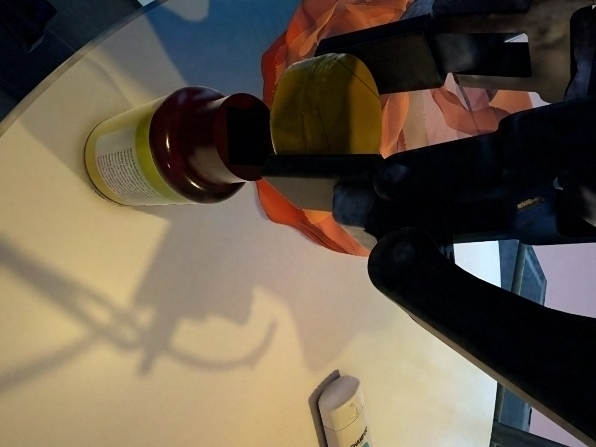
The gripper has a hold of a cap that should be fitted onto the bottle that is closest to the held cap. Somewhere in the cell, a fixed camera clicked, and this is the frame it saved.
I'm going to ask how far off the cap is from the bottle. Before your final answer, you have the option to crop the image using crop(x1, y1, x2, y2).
crop(170, 20, 380, 230)
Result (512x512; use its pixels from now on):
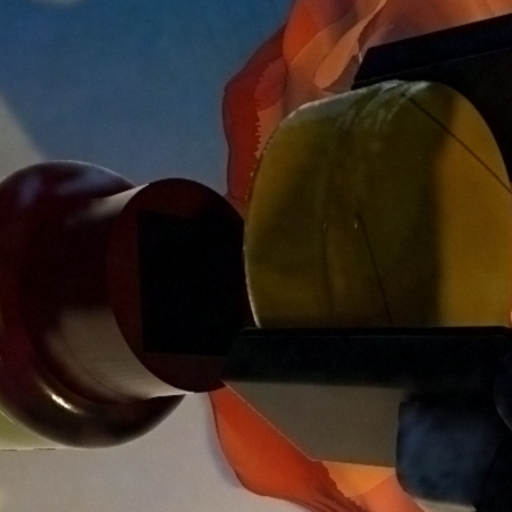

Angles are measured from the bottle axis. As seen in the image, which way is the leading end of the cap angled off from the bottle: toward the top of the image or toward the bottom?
top

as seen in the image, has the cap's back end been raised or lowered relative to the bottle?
it's been lowered.

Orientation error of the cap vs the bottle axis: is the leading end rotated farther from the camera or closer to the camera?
Closer

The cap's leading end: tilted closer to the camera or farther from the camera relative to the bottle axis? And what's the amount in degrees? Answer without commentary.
Closer, 2.2°

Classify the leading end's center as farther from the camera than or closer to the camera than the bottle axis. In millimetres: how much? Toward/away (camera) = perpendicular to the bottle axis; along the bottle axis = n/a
Farther, 0.5 mm

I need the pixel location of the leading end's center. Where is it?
(344, 258)

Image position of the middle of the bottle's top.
(194, 287)

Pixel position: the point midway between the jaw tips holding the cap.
(328, 255)

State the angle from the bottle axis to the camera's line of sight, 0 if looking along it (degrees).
41.9°

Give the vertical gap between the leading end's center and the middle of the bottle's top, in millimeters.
30.1 mm

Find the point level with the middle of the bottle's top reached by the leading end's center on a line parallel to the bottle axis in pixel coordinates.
(197, 288)

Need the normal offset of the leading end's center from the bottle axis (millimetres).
0.5 mm
